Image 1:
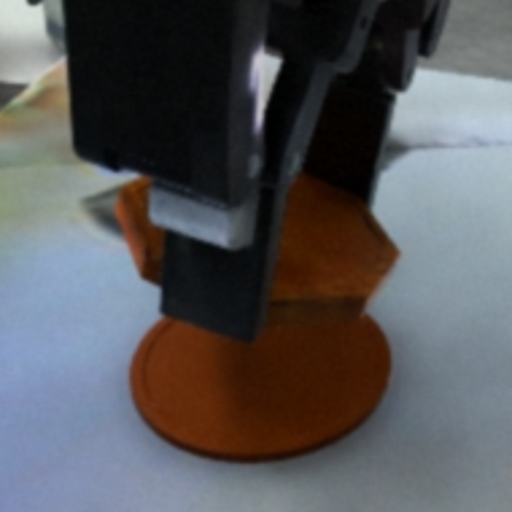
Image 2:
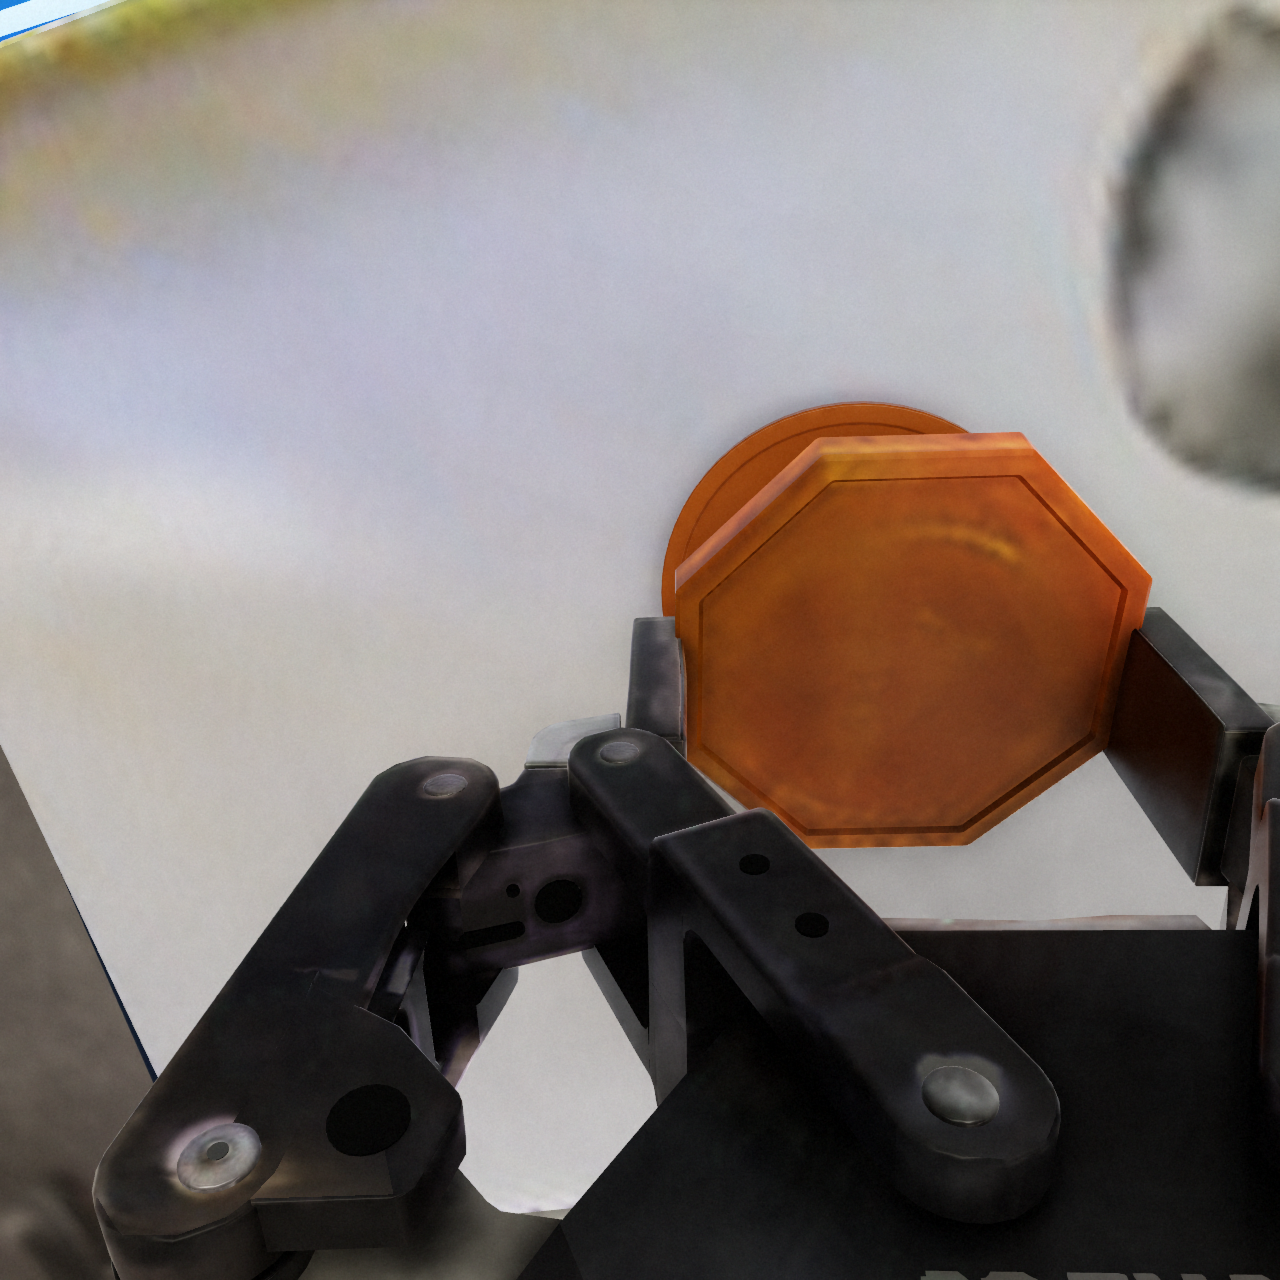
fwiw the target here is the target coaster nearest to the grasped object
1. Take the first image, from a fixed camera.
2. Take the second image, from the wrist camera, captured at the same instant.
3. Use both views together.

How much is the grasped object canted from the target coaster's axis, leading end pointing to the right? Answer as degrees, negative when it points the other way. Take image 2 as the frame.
-4.5
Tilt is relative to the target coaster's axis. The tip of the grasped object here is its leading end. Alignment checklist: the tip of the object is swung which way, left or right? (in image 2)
left
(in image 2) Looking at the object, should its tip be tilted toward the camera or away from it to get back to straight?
away
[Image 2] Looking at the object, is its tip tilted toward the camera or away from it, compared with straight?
toward
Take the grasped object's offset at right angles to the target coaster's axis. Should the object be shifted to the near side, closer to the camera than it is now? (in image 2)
No
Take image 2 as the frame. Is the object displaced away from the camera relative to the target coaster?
No
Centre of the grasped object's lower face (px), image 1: [262, 244]
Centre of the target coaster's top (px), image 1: [267, 357]
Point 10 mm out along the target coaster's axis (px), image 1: [268, 329]
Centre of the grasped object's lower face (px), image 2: [894, 644]
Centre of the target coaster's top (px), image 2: [853, 599]
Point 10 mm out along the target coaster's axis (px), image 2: [855, 618]
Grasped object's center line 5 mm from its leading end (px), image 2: [900, 663]
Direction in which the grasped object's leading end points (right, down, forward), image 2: [0.02, -0.51, 0.86]
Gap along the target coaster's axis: 3.3 cm
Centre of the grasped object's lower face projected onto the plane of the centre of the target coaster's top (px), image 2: [881, 578]
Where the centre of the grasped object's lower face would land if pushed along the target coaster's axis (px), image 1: [262, 343]
